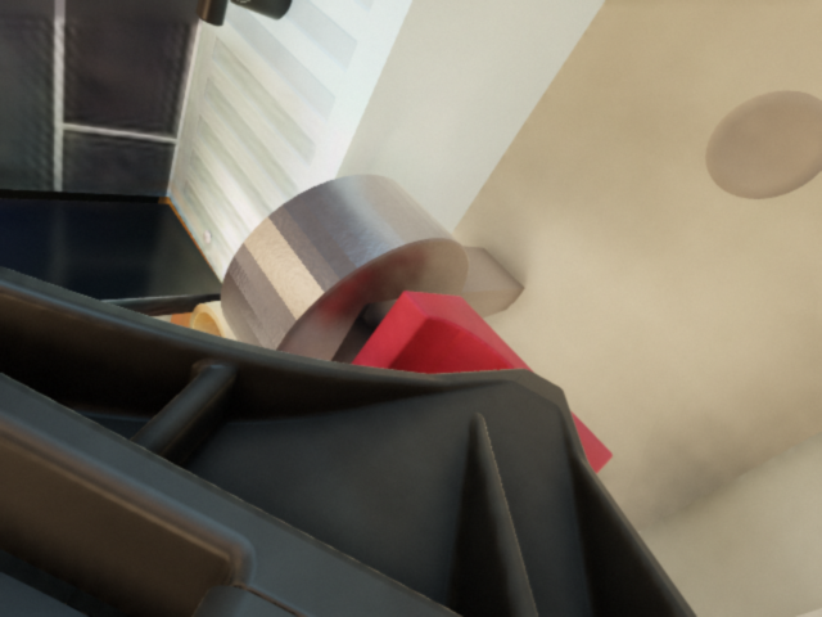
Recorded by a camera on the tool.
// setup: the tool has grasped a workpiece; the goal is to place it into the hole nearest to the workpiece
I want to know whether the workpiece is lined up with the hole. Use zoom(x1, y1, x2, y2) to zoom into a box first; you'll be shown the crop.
zoom(250, 220, 500, 470)
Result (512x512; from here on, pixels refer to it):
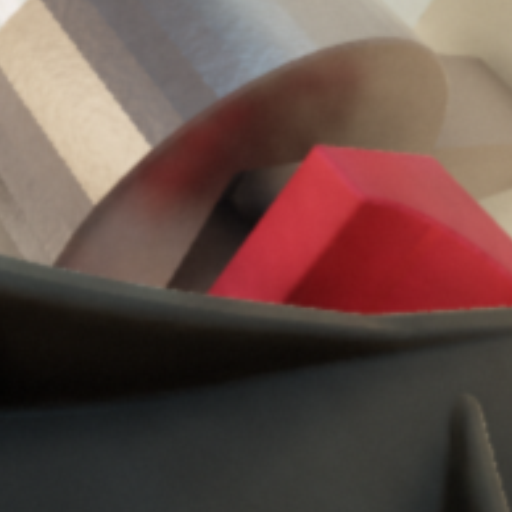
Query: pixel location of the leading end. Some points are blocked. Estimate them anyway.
(319, 224)
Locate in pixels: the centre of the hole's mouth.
(264, 228)
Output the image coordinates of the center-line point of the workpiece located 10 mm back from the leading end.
(360, 274)
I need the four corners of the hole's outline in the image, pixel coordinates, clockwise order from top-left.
(235, 172), (371, 150), (285, 271), (151, 311)
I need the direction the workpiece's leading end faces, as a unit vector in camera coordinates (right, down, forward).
[-0.58, -0.68, 0.45]
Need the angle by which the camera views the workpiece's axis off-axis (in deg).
64.8
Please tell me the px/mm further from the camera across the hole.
2.5
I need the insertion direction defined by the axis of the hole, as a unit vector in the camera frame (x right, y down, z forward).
[-0.59, -0.70, 0.39]
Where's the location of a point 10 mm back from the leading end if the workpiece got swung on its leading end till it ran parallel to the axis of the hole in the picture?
(361, 275)
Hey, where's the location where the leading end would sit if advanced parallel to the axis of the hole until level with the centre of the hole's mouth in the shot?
(284, 181)
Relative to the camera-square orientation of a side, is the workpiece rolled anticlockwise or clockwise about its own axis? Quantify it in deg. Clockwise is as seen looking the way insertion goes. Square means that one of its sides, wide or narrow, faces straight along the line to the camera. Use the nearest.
28.5° anticlockwise
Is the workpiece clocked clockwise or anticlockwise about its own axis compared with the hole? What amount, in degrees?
8.8° clockwise
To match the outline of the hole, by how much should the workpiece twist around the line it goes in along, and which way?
Anticlockwise, 8.8°.
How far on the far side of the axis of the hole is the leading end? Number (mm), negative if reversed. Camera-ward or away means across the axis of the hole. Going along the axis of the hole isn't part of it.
-9.1
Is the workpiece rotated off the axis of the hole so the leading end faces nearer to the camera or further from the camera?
further
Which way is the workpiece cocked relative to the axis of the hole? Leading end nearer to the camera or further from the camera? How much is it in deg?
3.8° further
